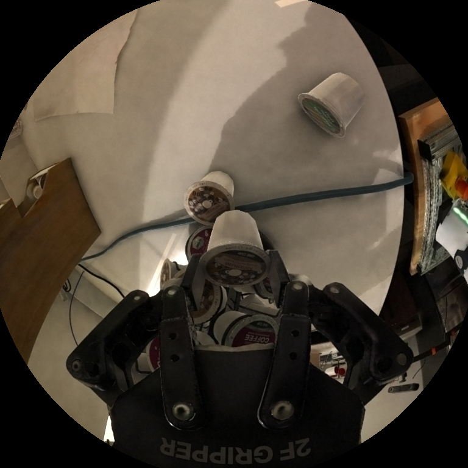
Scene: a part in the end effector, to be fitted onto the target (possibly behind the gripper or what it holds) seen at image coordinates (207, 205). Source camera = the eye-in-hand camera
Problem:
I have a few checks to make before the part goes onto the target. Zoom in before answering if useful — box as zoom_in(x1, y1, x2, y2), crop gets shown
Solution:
zoom_in(170, 120, 360, 310)
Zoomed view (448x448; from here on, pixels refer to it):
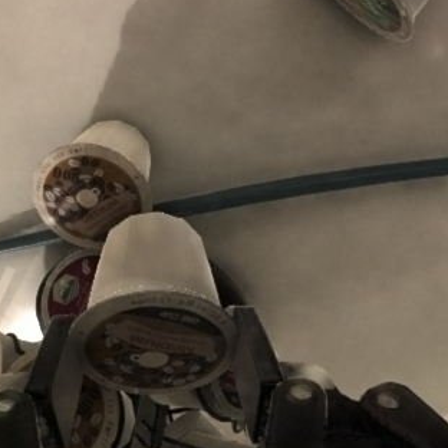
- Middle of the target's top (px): (89, 201)
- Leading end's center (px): (153, 252)
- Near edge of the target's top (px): (105, 148)
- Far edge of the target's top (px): (76, 247)
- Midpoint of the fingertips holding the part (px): (154, 332)
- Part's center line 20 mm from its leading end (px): (153, 291)
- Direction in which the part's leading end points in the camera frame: [-0.01, -0.67, 0.74]
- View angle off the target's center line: 35.8°
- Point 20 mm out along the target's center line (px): (74, 230)
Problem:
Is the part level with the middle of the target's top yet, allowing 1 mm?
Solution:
No
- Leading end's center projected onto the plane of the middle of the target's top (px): (158, 225)
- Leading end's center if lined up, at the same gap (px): (77, 226)
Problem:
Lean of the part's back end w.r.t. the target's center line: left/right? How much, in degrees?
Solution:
Right, 8.4°
